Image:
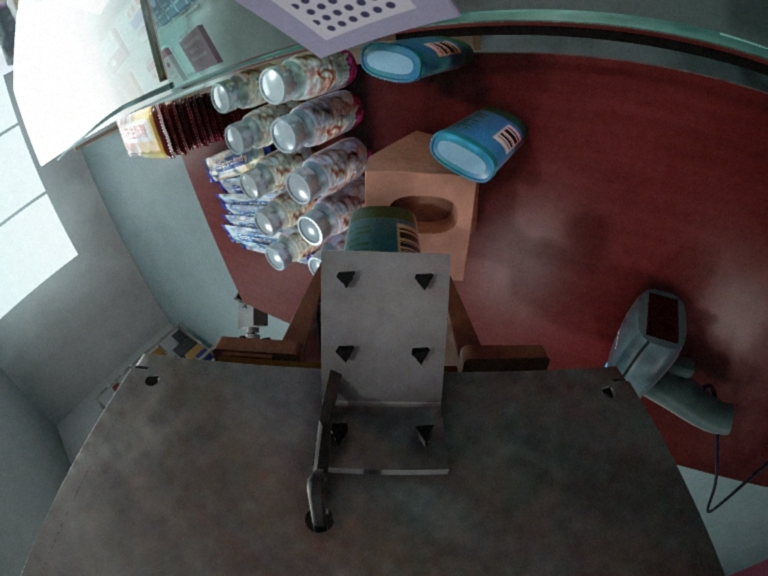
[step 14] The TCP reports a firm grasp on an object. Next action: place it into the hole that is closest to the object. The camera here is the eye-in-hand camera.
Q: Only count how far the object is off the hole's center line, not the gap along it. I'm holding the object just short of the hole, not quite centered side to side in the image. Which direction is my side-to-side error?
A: Leftward.
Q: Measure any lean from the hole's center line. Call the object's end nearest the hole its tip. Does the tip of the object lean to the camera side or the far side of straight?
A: It leans to the camera side, by 5°.
